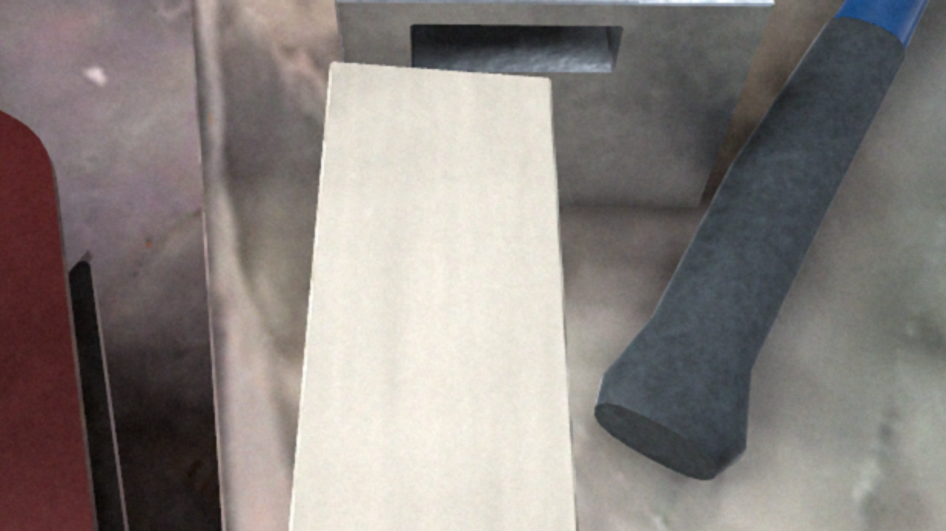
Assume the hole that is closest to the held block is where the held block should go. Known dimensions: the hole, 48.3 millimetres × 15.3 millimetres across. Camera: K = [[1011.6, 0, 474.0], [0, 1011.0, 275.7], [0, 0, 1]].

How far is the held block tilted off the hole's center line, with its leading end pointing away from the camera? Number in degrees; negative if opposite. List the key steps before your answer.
If it were straight, the held block would be seen about 48° from end-on
It's seen about 48° from end-on
Its tail end leans 48 - 48 = 0°
Final answer: 0

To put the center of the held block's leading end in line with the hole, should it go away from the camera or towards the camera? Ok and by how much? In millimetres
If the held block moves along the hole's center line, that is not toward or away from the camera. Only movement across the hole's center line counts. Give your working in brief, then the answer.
Leading end at (439, 87), hole at (515, 49)
Gap along the axis ≈ 23.9 mm
Pushed straight in, it lands at (439, 5)
Its miss has a component of 45.6 px towards the camera
Scale that way ≈ 3.21 px/mm
Offset = 45.6 / 3.21 = 14.2 mm
Final answer: 14.2 mm away

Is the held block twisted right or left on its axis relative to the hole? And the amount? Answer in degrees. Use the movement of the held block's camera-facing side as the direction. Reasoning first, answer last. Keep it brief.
Across its leading end, its midline runs from (330, 79) to (546, 95)
Matched to the hole, that would run from (330, 86) to (547, 89)
So it's rolled about 5° right
Final answer: 5° right

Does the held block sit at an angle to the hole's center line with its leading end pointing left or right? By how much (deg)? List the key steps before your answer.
Leading end at (439, 87)
50 mm back along its center line: (436, 295)
If it were straight, that would be at (438, 296)
The difference has a component of 2.1 px left
At about 5.48 px/mm, that's 2.1 / 5.48 = 0.4 mm
Its tail end leans asin(0.4 / 50) = 0° that way
Final answer: 0°
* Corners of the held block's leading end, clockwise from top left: (330, 59), (551, 76), (541, 114), (330, 99)
